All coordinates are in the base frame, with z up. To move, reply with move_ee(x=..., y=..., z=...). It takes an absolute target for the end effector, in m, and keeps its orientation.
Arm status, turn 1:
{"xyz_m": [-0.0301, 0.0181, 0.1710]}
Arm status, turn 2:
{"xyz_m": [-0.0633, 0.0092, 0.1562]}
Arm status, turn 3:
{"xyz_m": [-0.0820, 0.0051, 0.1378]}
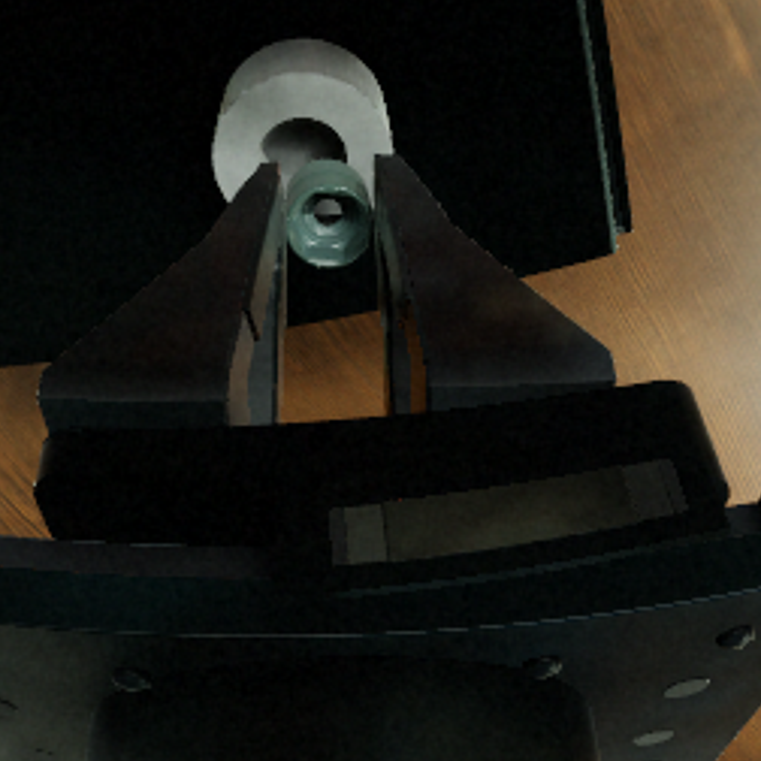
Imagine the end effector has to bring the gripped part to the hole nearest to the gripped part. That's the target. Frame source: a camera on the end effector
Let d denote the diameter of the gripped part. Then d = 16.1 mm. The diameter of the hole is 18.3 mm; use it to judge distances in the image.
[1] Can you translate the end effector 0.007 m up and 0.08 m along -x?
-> move_ee(x=-0.1620, y=0.0051, z=0.1448)

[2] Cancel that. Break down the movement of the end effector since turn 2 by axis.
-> [-0.0187, -0.0041, -0.0184]

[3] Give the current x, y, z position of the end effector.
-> [-0.0820, 0.0051, 0.1378]
